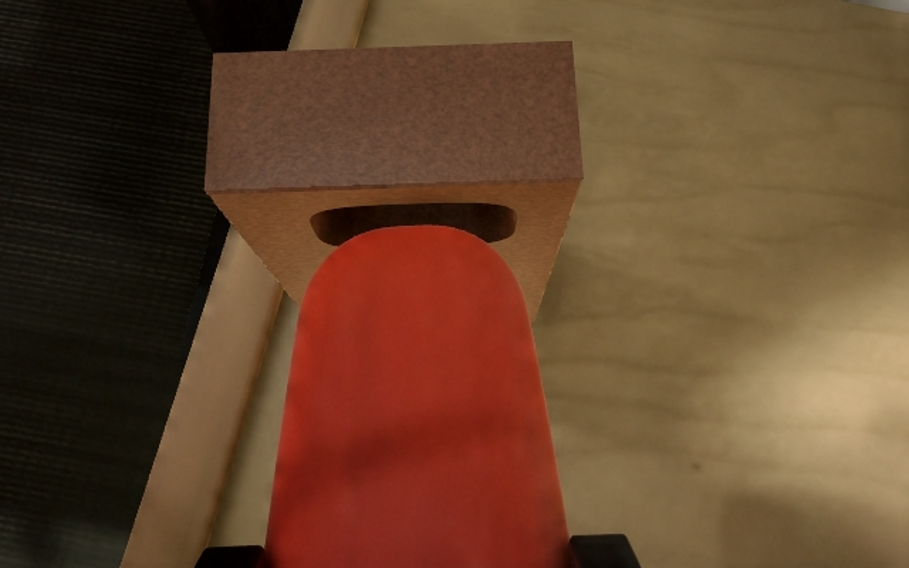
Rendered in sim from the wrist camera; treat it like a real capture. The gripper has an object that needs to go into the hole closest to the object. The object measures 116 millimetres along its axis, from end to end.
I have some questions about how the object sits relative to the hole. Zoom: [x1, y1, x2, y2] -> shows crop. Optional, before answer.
[100, 18, 650, 568]
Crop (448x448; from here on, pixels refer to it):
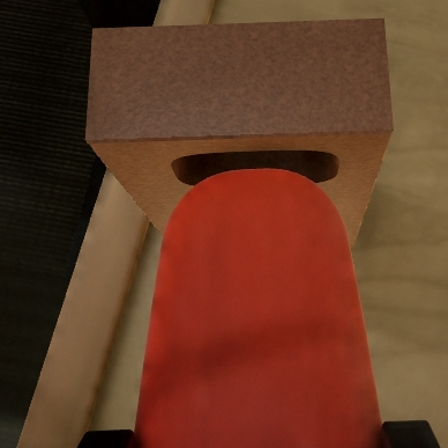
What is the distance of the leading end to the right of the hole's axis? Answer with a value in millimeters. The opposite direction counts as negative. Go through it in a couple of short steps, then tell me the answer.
Leading end at (255,183), hole at (256,170)
Gap along the axis ≈ 6.4 mm
Pushed straight in, it lands at (254,153)
Its miss has a component of 1.5 px left
Scale that way ≈ 4.82 px/mm
Offset = 1.5 / 4.82 = 0.3 mm
Final answer: -0.3
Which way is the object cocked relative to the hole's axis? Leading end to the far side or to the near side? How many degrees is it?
13° to the far side
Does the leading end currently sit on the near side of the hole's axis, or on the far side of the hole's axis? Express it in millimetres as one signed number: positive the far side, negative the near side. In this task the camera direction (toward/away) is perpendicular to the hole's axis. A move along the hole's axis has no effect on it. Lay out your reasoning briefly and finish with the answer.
Leading end at (255,183), hole at (256,170)
Gap along the axis ≈ 6.4 mm
Pushed straight in, it lands at (254,153)
Its miss has a component of 16.9 px to the near side
Scale that way ≈ 1.77 px/mm
Offset = 16.9 / 1.77 = 9.5 mm
Final answer: -9.5
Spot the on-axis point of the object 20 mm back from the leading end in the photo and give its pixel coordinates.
(256,276)
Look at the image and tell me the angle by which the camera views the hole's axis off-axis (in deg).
69
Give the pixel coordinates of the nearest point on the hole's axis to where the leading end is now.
(256,198)
